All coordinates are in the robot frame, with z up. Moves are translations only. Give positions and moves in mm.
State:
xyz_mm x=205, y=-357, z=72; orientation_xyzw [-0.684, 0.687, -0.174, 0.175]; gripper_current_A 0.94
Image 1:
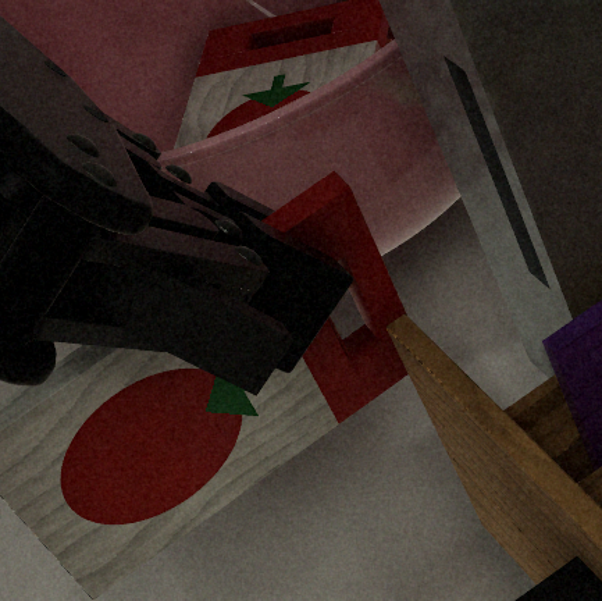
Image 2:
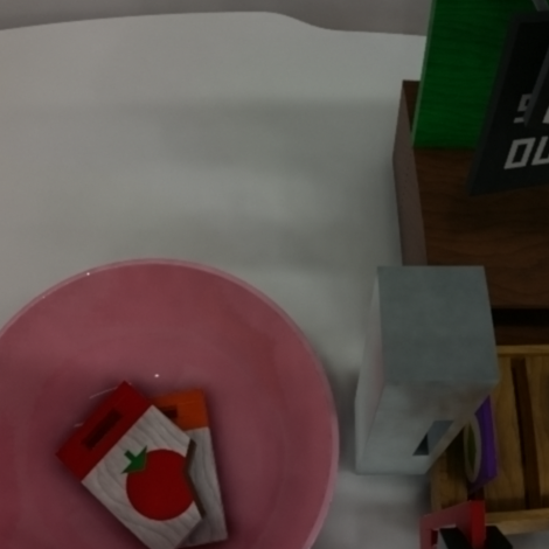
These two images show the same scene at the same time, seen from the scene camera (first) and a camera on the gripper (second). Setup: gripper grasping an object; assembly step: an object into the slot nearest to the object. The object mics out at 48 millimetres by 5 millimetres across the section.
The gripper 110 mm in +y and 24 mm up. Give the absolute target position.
x=205, y=-247, z=96
